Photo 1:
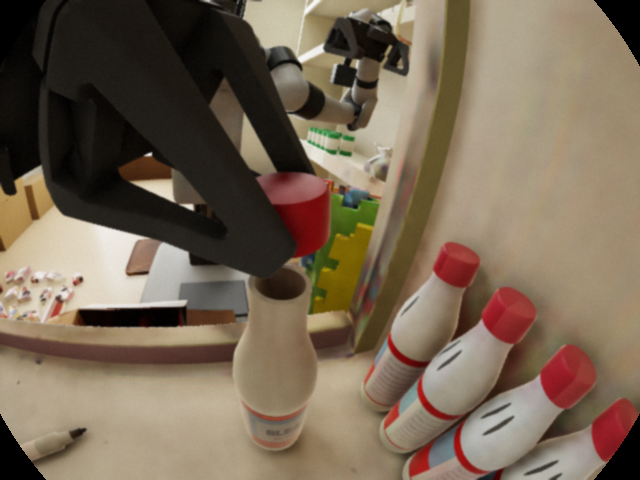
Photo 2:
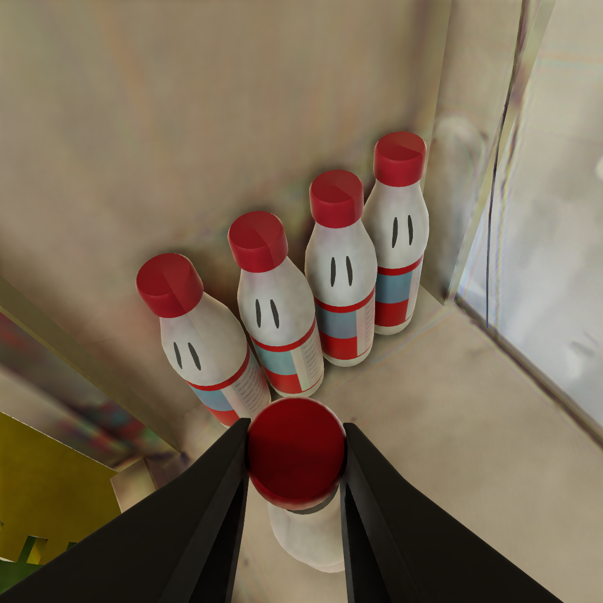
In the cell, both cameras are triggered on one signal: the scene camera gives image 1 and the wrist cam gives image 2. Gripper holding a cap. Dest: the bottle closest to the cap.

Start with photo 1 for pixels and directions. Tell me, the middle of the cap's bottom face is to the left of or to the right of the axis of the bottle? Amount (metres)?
Right, 0.0005 m
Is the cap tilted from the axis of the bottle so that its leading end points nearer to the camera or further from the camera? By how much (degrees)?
Further, 6 deg
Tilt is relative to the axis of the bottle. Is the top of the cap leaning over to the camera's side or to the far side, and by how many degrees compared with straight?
To the camera's side, 6 degrees.
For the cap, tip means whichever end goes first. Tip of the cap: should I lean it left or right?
Left.
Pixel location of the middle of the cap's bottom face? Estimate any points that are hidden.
(286, 231)
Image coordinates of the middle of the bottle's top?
(280, 282)
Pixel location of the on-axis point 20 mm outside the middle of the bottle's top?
(285, 227)
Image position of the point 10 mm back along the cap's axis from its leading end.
(284, 200)
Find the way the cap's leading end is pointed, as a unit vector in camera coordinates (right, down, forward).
[-0.03, 0.82, 0.57]
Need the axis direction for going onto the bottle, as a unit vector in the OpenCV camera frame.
[-0.15, 0.87, 0.47]
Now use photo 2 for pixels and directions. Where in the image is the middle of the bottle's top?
(304, 474)
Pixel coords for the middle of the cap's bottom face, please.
(295, 456)
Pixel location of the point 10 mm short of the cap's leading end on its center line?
(295, 449)
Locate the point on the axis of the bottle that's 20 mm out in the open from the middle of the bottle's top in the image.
(295, 457)
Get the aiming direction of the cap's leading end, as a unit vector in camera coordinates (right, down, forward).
[-0.02, 0.48, 0.87]
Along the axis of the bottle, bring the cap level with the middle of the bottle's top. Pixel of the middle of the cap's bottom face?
(303, 473)
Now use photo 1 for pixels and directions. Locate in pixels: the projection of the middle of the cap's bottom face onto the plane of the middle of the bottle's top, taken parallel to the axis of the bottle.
(281, 282)
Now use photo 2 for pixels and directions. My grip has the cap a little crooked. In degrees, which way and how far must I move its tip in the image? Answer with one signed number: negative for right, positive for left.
-8°
